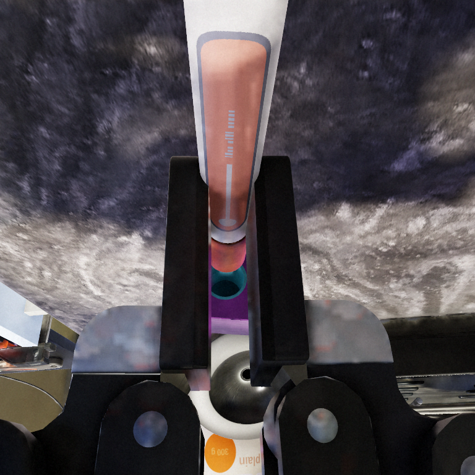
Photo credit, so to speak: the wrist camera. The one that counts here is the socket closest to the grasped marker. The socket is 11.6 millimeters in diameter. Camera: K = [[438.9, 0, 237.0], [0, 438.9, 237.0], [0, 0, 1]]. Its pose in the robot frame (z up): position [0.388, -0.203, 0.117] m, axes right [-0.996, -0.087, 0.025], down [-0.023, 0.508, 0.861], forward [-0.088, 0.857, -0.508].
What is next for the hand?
Move the grasped marker 2.0 mm toward the bottom of the picture. Then slide it straight in.
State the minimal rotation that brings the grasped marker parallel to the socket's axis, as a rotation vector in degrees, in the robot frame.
[-1, 0, 0]
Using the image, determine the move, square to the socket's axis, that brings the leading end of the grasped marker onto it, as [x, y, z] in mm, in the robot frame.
[0.3, 0.4, 2.0]
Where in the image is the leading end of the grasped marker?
(226, 254)
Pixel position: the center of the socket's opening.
(225, 278)
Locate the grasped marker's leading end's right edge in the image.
(245, 254)
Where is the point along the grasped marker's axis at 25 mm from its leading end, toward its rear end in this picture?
(227, 219)
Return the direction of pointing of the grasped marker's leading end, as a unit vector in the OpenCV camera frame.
[-0.03, 0.34, 0.94]
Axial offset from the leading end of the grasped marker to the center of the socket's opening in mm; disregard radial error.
Unclear when looking along the axis: roughly 7 to 22 mm. A side view would help.
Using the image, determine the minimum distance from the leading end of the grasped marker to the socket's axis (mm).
2.0
